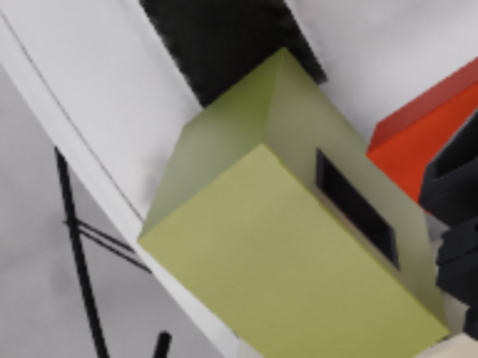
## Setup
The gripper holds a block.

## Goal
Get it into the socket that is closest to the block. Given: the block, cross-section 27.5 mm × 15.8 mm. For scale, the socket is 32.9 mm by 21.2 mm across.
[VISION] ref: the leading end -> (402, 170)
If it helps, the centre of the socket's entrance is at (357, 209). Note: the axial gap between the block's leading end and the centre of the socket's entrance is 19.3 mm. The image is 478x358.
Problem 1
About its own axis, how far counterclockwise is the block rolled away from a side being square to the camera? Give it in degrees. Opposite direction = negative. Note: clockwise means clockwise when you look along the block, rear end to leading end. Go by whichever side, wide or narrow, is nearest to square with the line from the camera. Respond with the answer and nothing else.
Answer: 26
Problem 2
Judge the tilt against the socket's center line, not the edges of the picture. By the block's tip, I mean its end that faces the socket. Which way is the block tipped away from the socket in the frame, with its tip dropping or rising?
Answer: rising
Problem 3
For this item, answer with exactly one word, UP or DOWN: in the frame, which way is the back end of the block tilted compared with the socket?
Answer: DOWN
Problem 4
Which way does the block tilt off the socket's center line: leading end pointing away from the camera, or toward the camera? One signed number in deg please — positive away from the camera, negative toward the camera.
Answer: 19
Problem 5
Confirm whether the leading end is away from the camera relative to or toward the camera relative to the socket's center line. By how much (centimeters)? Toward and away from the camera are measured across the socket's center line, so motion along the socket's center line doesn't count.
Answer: Hard to tell from this view: probably between 1.1 cm toward and 0.0 cm. I'd look again from closer, or from another side.
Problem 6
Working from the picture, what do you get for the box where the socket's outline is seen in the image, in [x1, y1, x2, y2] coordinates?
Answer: [322, 155, 393, 263]
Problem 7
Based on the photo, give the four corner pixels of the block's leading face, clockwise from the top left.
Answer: (375, 123), (436, 182), (429, 217), (364, 155)
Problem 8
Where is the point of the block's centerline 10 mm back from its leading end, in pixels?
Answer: (427, 154)
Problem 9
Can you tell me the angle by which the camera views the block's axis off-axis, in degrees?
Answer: 58
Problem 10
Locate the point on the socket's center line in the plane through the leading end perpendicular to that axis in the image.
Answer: (407, 173)
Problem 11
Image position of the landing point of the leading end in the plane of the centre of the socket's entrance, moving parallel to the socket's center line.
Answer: (351, 206)
